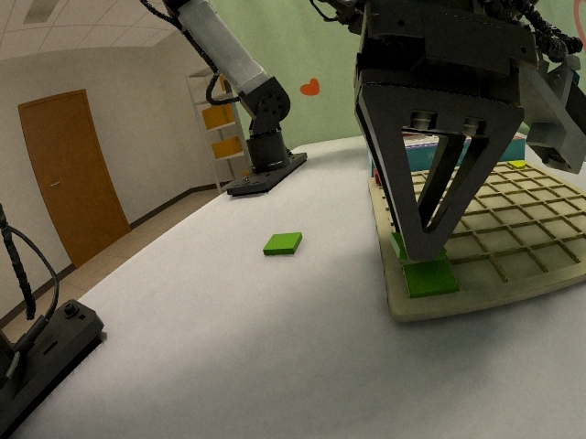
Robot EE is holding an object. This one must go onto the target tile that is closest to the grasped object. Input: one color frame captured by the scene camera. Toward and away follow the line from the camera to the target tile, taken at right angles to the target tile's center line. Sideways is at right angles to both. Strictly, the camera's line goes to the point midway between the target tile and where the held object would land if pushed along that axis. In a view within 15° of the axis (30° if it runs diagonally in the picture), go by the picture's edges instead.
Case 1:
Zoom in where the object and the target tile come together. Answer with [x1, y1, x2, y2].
[360, 210, 490, 340]
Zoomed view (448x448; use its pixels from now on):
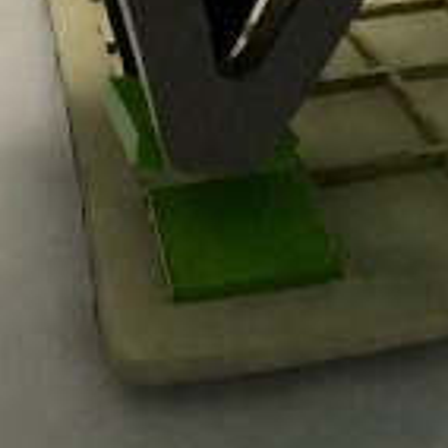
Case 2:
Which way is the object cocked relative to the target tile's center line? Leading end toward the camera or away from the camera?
Toward
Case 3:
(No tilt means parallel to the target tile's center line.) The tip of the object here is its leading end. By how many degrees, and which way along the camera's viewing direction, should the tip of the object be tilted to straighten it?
11° away from the camera
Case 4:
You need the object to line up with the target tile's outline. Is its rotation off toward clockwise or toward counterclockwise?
It's off toward counterclockwise.
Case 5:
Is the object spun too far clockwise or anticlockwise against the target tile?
anticlockwise
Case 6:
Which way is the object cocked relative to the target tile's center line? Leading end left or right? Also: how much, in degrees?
Left, 9°
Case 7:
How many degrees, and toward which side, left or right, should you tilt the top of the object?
9 degrees, left
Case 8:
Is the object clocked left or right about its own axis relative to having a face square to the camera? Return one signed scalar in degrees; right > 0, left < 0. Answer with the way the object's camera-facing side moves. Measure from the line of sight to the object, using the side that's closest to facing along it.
19
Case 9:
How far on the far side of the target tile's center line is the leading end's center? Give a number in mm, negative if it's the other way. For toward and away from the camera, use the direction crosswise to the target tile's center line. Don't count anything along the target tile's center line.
10.3
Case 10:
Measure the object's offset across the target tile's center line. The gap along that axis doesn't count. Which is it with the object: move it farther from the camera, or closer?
Move it closer to the camera, 10.3 mm.
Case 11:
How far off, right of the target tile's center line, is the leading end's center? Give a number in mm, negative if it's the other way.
-7.4
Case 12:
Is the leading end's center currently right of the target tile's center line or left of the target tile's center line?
Left
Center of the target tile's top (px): (239, 224)
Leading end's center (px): (194, 136)
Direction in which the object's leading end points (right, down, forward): [0.01, 0.96, 0.30]
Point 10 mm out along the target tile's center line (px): (241, 169)
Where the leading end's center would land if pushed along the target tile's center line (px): (194, 185)
